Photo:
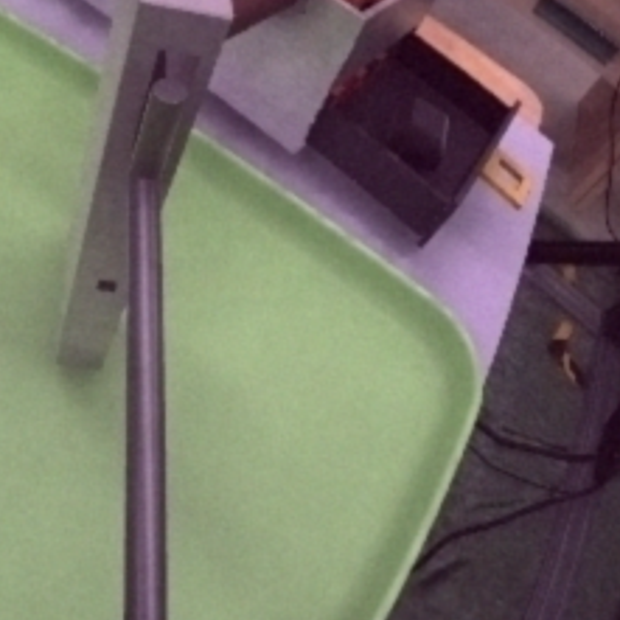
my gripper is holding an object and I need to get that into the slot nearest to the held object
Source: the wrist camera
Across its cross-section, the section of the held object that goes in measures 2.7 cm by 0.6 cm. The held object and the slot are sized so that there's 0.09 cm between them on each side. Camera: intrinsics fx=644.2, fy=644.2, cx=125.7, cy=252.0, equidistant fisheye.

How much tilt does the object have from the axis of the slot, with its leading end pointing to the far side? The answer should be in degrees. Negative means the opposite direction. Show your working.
Leading end at [154, 130]
50 mm back along its center line: [159, 384]
If it were straight, that would be at [149, 379]
The difference has a component of 6.1 px to the far side
At about 2.69 px/mm, that's 6.1 / 2.69 = 2.3 mm
Its tail end leans asin(2.3 / 50) = 3° that way, so its leading end points to the near side
So: -3
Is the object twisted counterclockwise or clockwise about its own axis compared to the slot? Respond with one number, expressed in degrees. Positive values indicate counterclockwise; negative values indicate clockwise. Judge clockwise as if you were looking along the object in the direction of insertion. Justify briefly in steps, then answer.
Across its leading end, its midline runs from [138, 128] to [169, 132]
Matched to the slot, that would run from [138, 127] to [169, 132]
So it's rolled about 1° counterclockwise
So: 1
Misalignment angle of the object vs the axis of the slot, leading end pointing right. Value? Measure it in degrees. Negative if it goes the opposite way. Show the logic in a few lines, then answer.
Leading end at [154, 130]
50 mm back along its center line: [159, 384]
If it were straight, that would be at [149, 379]
The difference has a component of 9.4 px right
At about 6.9 px/mm, that's 9.4 / 6.9 = 1.4 mm
Its tail end leans asin(1.4 / 50) = 2° that way, so its leading end points left
So: -2
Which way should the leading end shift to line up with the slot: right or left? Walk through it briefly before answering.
Leading end at [154, 130], slot at [162, 109]
Gap along the axis ≈ 5.8 mm
Pushed straight in, it lands at [154, 109]
Its miss has a component of 8.0 px left
Scale that way ≈ 5.16 px/mm
Offset = 8.0 / 5.16 = 1.6 mm
So: Right
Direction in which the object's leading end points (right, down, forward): [0.01, -0.85, 0.53]
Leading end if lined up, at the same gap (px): [162, 130]
